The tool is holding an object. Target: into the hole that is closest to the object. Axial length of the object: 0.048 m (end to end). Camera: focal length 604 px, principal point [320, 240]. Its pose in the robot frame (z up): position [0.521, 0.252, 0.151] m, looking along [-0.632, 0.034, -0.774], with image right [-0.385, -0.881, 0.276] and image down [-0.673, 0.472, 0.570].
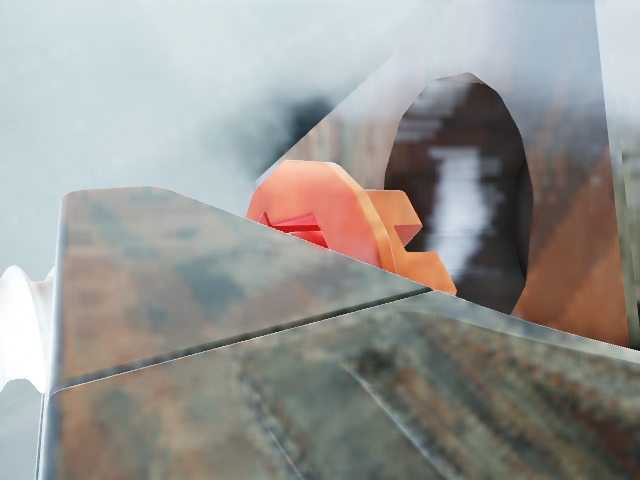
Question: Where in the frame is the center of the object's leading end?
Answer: [380, 293]
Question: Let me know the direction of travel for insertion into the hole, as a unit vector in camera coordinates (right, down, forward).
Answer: [0.95, -0.03, 0.32]
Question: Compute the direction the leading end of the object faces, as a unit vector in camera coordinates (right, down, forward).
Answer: [0.84, -0.03, 0.55]
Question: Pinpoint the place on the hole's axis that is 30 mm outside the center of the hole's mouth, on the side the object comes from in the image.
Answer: [193, 222]
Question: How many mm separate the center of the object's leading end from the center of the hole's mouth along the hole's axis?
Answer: 6.0 mm
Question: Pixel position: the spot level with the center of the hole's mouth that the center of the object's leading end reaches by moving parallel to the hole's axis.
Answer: [422, 291]
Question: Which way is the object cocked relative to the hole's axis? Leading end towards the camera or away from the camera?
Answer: away
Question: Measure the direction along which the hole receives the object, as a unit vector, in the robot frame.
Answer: [-0.55, -0.84, 0.00]
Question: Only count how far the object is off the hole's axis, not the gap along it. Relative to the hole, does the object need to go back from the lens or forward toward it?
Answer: Forward toward the lens, 5.4 mm.
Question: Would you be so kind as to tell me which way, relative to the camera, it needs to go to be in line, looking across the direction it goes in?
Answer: Toward the camera
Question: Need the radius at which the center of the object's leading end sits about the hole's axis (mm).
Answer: 10.6 mm
